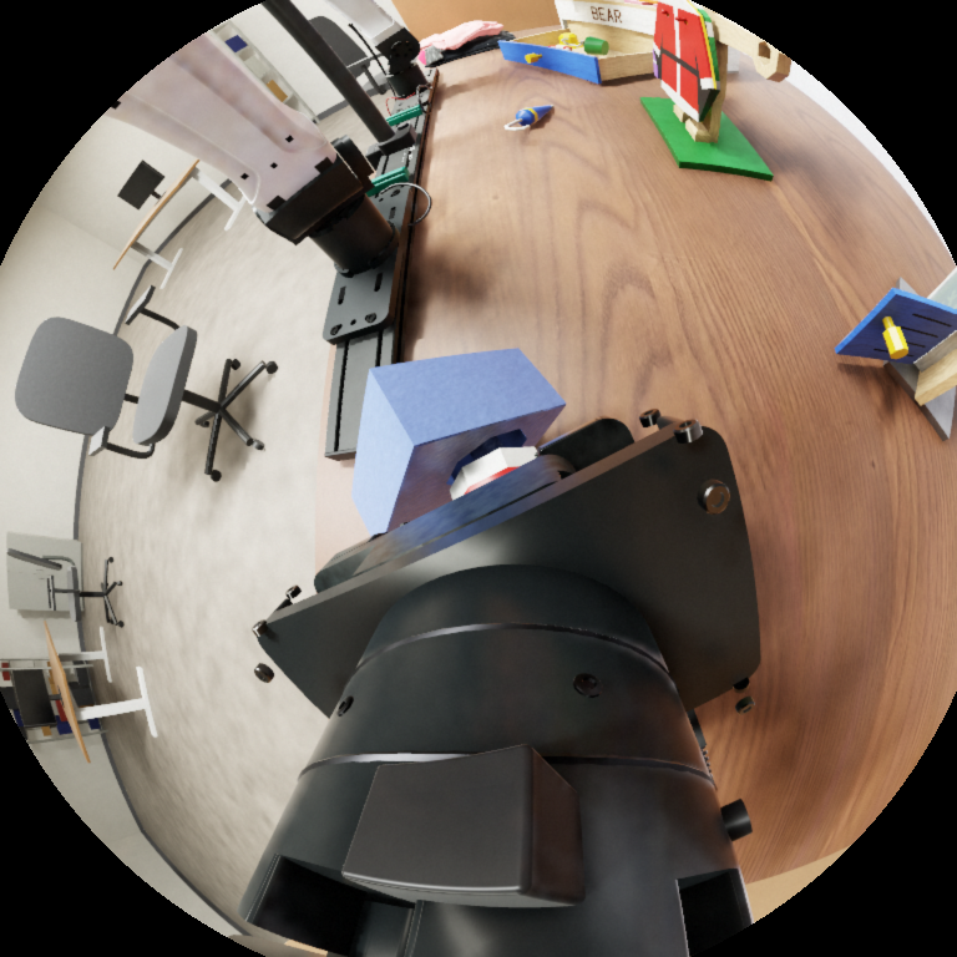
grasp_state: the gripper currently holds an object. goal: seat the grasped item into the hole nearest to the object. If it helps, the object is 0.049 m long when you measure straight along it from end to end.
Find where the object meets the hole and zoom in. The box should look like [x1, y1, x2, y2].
[420, 390, 630, 600]
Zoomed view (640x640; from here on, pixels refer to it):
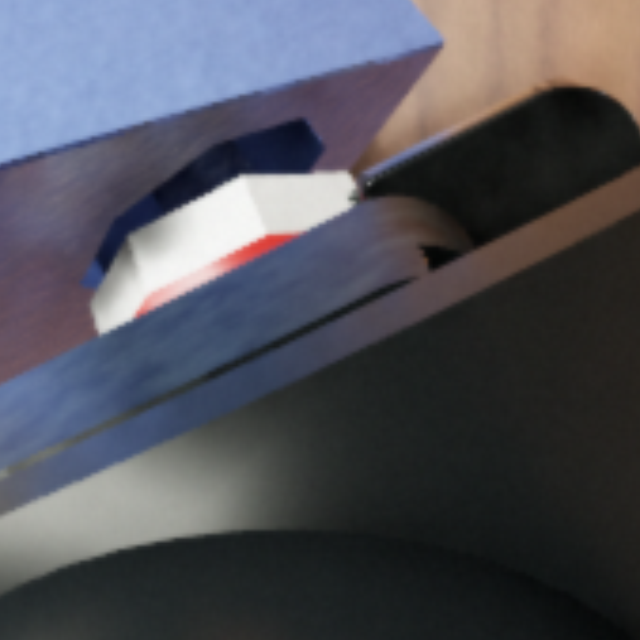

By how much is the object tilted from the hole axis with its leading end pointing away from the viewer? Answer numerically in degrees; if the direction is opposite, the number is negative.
+10.3

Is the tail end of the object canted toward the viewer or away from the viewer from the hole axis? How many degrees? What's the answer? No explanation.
Toward, 10.3°

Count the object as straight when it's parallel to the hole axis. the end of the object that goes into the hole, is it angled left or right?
right

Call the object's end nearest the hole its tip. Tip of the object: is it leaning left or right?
Right.

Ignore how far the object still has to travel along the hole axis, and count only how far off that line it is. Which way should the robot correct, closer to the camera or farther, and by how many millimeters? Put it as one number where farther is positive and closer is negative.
+9.7 mm
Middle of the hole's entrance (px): (207, 213)
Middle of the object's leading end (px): (236, 259)
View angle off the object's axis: 63.5°
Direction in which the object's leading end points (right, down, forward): [-0.31, -0.83, 0.46]
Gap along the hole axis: 11.5 mm
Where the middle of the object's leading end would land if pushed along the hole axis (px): (193, 196)
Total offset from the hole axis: 9.7 mm
